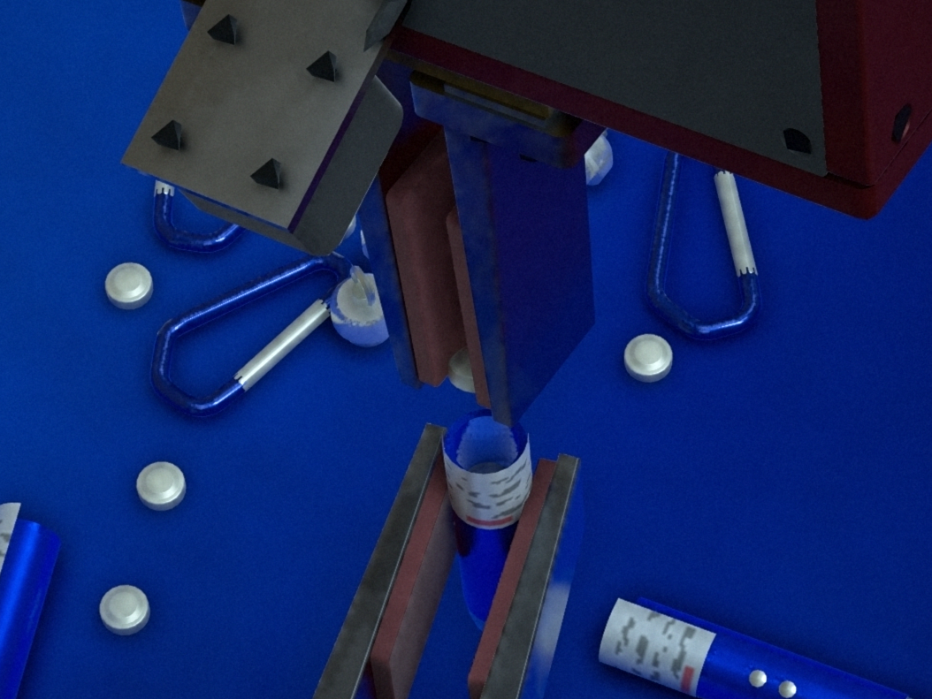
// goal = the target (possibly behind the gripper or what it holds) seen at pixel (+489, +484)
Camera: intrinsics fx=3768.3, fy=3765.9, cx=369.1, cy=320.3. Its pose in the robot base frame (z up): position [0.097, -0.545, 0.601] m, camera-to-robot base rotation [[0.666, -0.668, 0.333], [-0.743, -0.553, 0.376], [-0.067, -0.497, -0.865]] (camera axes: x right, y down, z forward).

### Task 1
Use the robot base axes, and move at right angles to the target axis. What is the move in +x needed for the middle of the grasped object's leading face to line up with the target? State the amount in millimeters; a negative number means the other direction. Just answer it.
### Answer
-1.2
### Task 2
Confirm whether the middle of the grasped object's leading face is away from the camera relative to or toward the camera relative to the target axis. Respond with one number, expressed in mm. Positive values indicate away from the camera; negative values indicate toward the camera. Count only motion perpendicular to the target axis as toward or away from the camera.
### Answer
2.2
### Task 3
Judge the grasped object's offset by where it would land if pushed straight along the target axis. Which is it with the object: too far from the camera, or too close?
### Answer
Too far from the camera, 2.2 mm.
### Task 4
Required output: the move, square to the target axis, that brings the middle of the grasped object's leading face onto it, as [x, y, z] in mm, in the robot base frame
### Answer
[-1.2, -1.9, 0.0]
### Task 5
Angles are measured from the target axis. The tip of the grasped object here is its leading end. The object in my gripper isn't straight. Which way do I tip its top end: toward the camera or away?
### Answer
Toward the camera.
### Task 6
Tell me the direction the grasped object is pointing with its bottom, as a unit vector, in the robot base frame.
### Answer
[-0.36, -0.22, -0.91]
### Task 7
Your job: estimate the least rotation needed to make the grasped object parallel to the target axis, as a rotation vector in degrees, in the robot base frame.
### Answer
[13, -21, 0]
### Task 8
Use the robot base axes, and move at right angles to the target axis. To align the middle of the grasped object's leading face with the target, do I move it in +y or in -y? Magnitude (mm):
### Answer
-y, 1.9 mm
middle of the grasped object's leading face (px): (477, 376)
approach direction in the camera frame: [0.07, 0.50, 0.87]
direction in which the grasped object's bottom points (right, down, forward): [-0.02, 0.81, 0.58]
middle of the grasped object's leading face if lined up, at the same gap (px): (481, 388)
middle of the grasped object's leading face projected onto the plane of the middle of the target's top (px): (485, 472)
